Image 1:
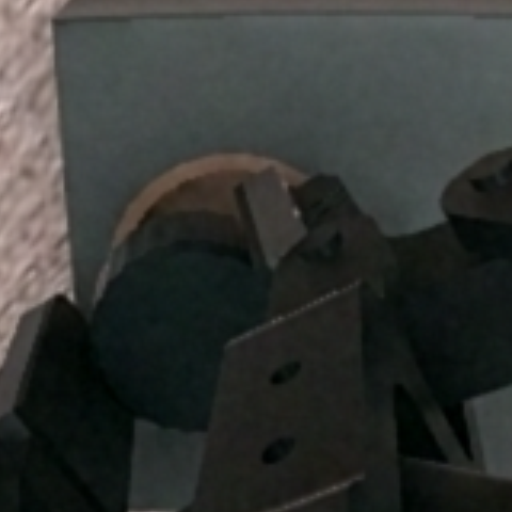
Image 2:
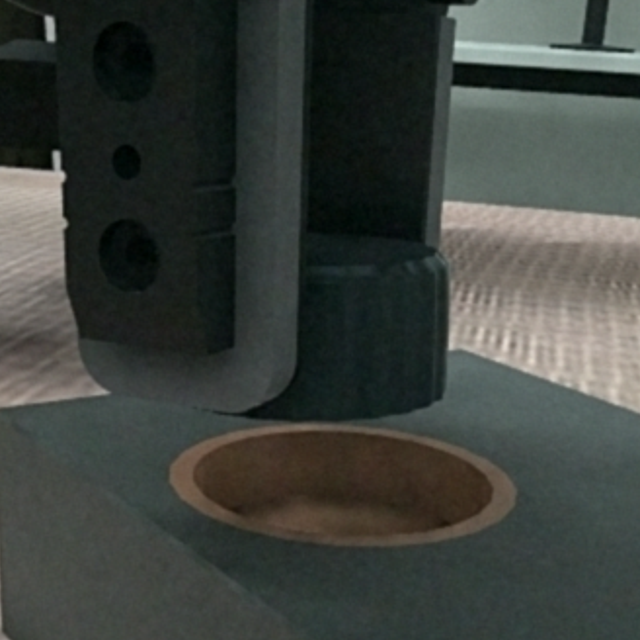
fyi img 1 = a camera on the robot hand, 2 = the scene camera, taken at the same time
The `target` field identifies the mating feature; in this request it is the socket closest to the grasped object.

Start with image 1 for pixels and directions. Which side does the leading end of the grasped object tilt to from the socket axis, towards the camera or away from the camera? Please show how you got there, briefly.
If it were straight, the grasped object would be seen about 26° from end-on
It's seen about 22° from end-on
Its tail end leans 26 - 22 = 4° towards the camera, so its leading end points away from the camera
Answer: away
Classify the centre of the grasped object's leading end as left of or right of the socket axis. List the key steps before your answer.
Leading end at [196, 305], socket at [232, 272]
Gap along the axis ≈ 12.0 mm
Pushed straight in, it lands at [194, 274]
Its miss has a component of 37.3 px left
Scale that way ≈ 5.97 px/mm
Offset = 37.3 / 5.97 = 6.2 mm
Answer: left
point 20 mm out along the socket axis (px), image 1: [238, 326]
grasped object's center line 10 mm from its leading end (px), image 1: [196, 331]
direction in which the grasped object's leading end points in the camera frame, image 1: [0.00, -0.36, 0.93]
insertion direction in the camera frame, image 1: [-0.01, -0.42, 0.91]
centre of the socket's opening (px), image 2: [343, 477]
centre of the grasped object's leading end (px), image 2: [305, 386]
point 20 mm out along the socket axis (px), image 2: [354, 310]
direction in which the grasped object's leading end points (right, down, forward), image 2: [-0.02, 0.93, 0.36]
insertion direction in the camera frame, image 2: [-0.05, 0.91, 0.40]
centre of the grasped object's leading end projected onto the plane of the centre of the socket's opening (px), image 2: [300, 486]
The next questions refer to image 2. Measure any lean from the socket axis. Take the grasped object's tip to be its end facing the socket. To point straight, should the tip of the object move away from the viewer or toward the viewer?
away
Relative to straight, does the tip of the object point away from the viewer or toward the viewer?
toward
